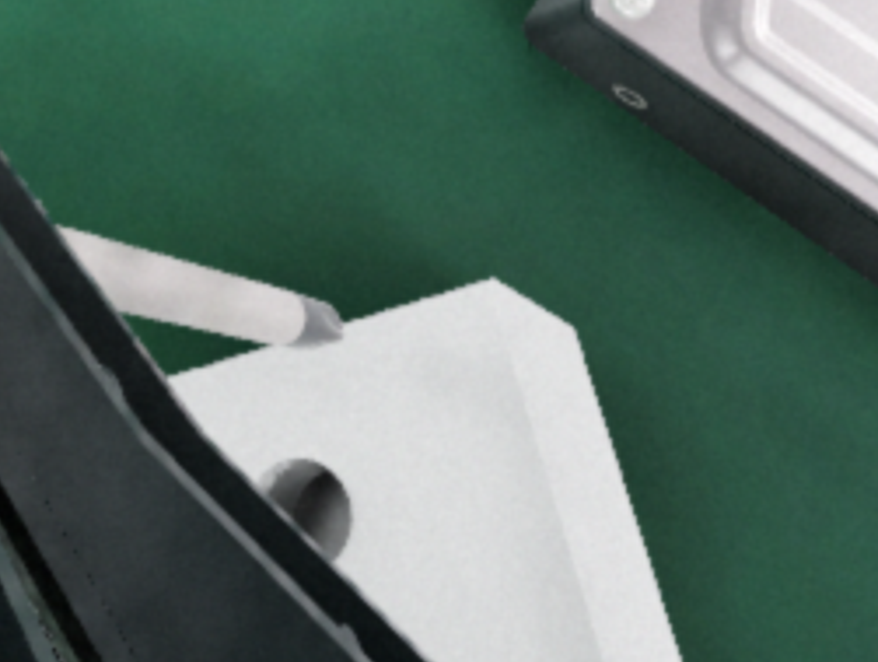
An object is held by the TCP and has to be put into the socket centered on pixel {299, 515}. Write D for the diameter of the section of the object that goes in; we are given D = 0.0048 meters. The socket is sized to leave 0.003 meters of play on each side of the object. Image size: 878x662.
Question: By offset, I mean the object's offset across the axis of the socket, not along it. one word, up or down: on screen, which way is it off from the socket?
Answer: up
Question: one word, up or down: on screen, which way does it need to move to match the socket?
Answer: down
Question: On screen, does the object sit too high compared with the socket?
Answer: Yes
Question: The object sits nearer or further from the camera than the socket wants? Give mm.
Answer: Nearer, 4.3 mm.
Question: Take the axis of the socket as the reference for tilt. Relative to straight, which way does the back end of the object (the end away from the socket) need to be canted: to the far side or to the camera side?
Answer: Camera side
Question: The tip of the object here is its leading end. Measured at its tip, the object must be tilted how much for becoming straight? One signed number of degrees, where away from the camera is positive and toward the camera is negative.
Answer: +2°
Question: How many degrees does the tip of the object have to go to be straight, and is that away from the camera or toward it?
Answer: 2°, away from the camera
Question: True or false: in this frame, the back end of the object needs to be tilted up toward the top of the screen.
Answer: True
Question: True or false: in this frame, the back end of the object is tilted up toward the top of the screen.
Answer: False
